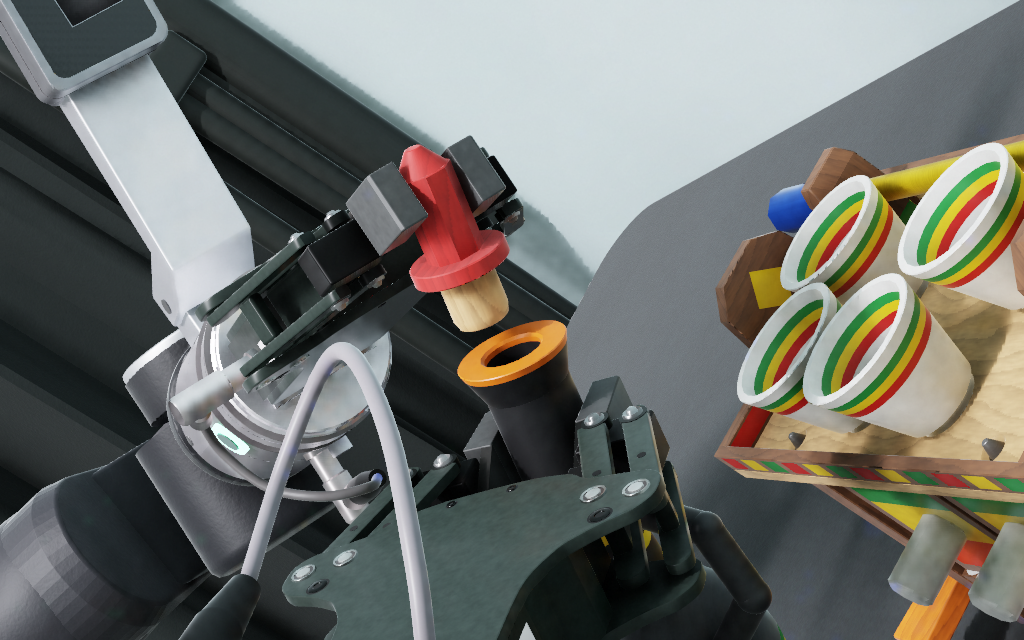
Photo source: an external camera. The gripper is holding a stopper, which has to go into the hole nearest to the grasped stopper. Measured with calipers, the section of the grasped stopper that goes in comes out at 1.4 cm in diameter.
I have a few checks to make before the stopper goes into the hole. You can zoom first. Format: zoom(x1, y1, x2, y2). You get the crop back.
zoom(320, 90, 670, 440)
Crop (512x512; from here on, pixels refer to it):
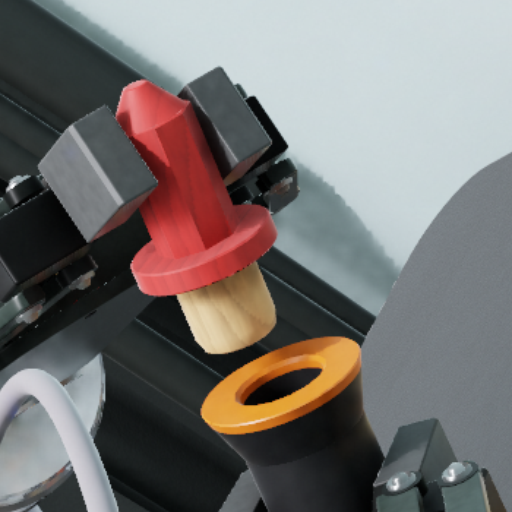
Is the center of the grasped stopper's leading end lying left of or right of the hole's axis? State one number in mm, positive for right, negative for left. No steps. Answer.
-3.0
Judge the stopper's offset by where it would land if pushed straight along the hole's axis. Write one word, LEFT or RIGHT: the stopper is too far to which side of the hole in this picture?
LEFT
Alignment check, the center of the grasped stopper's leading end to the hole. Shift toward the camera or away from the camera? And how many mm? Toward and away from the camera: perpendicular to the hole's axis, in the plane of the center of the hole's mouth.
toward, 7.1 mm
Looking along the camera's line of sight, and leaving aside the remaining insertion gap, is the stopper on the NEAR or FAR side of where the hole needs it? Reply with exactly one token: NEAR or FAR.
FAR
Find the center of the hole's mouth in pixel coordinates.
[280, 379]
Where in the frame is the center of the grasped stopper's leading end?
[240, 335]
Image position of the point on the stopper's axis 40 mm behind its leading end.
[147, 115]
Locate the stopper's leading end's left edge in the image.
[202, 351]
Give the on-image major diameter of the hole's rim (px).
91 px
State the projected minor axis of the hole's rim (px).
32 px
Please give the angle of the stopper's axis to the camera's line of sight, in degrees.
70.1°
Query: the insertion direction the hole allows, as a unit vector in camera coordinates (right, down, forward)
[0.38, 0.86, 0.34]
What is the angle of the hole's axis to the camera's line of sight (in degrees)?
69.4°
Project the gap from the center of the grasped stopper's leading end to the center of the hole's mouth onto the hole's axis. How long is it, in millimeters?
7.1 mm
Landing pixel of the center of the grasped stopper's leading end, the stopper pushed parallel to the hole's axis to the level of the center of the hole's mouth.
[257, 373]
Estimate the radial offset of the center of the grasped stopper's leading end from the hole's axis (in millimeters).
7.7 mm
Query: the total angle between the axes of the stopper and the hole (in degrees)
1.2°
